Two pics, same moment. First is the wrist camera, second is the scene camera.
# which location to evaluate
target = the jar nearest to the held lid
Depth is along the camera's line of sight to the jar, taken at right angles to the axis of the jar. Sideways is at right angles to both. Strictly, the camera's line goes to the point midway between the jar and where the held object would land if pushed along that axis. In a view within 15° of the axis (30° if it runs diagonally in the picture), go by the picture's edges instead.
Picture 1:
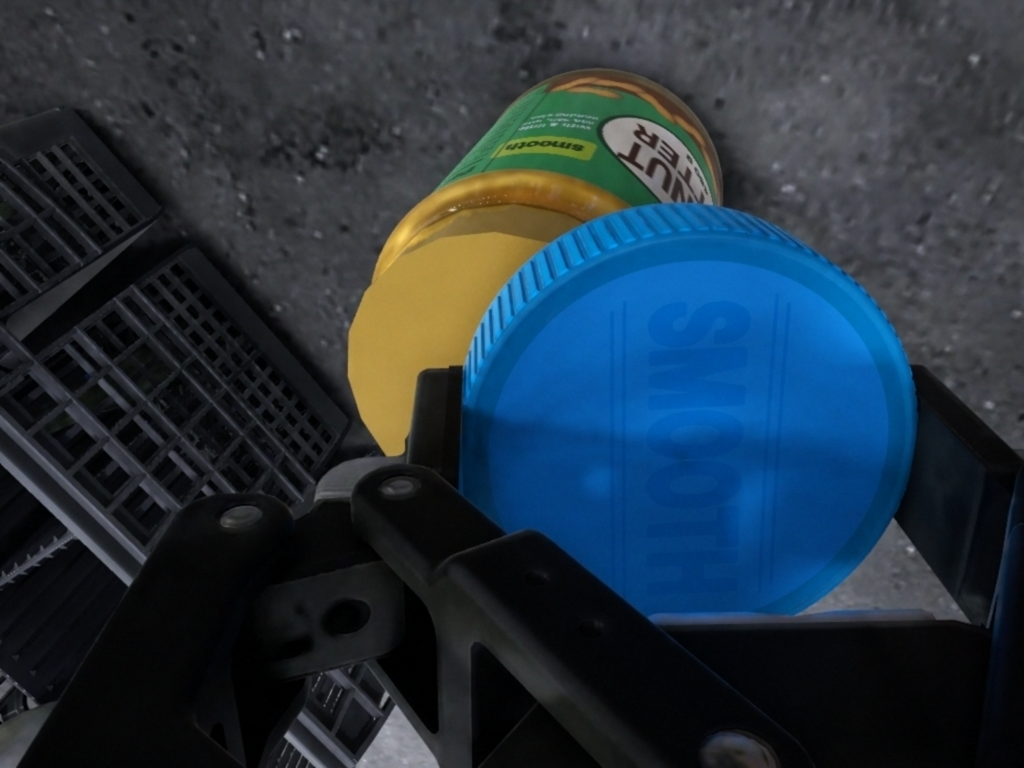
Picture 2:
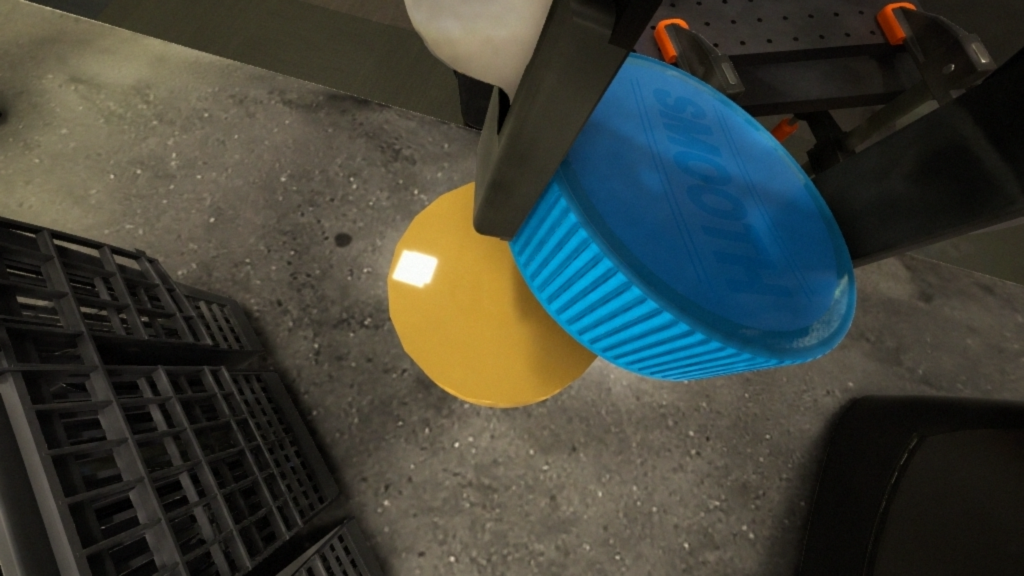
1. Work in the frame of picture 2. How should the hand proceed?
Tilt the held lid's back end 8° left and 17° towards the camera, pivoting on its leading end. Move the held lid 23.4 mm left and 24.6 mm towards the camera. Then slide it straight on.
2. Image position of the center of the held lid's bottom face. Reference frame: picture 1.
(664, 407)
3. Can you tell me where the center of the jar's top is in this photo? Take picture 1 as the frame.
(503, 389)
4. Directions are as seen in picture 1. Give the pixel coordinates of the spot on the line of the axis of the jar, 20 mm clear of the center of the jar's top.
(476, 445)
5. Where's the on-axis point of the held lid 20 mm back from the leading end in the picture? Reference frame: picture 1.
(688, 456)
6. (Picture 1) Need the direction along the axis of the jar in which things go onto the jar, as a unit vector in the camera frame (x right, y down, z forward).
[0.24, -0.50, 0.83]
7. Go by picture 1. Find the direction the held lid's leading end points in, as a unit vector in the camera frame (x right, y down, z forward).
[-0.03, -0.36, 0.93]
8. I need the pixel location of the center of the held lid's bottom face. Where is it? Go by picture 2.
(638, 233)
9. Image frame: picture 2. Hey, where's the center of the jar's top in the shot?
(505, 279)
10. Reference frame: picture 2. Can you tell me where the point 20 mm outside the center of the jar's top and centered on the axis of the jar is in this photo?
(507, 253)
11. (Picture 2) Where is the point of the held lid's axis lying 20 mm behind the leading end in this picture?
(708, 174)
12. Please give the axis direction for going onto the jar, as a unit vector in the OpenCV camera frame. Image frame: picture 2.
[-0.04, 0.26, 0.97]
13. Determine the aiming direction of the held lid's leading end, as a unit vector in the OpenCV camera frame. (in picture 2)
[-0.31, 0.40, 0.86]
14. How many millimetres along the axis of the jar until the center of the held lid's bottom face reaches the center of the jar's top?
14.1 mm
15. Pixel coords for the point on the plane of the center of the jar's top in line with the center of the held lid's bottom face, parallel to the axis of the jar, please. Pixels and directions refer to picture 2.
(616, 253)
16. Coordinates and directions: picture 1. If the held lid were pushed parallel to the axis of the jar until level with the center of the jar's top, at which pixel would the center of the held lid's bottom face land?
(672, 367)
